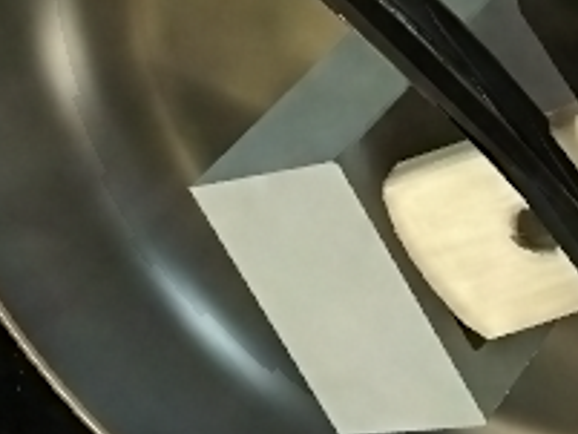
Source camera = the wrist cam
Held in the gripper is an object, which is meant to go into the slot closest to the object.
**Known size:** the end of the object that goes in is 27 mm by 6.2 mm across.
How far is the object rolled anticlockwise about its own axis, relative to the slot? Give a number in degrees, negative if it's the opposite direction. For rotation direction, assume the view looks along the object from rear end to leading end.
-1
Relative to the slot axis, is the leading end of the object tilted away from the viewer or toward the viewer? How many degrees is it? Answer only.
toward, 2 degrees
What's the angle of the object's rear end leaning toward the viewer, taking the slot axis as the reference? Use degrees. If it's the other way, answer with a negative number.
-2
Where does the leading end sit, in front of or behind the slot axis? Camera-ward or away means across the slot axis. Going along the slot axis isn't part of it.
in front
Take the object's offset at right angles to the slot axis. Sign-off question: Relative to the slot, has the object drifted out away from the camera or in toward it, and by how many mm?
In toward the camera, 4.6 mm
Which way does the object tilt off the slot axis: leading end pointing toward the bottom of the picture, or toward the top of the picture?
down
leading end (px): (424, 258)
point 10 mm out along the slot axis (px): (498, 246)
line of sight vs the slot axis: 49 degrees
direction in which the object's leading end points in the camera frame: [-0.80, 0.35, 0.48]
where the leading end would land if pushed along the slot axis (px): (420, 258)
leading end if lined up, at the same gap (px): (446, 253)
